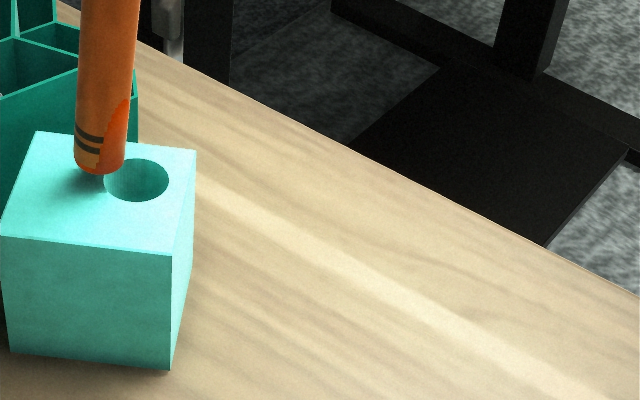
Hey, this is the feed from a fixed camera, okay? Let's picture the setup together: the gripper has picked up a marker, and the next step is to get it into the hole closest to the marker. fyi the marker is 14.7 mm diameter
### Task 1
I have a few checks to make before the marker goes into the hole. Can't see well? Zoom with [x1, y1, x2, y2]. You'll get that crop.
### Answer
[0, 10, 260, 270]
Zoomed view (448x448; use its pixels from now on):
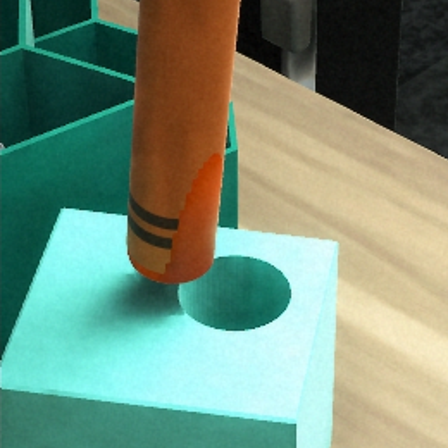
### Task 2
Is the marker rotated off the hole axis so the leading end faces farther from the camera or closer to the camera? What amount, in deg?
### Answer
Farther, 3.8°
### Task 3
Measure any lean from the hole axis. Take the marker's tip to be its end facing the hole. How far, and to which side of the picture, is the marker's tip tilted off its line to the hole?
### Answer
4.9° to the left
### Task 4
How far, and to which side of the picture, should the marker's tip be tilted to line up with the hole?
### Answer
4.9° to the right
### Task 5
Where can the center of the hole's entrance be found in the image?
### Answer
[235, 292]
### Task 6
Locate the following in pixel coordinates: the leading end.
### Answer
[170, 255]
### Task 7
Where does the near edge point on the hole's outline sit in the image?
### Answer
[236, 331]
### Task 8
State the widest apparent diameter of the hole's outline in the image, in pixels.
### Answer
113 px
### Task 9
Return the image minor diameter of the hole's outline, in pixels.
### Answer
75 px
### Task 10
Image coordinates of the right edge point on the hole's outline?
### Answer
[291, 291]
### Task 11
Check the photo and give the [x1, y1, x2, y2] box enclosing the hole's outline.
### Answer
[178, 255, 291, 330]
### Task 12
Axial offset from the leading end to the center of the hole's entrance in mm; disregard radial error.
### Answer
7.6 mm
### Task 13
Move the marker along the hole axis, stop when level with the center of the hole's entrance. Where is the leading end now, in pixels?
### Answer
[172, 288]
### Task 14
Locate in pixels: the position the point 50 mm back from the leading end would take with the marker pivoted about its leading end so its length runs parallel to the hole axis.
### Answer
[159, 5]
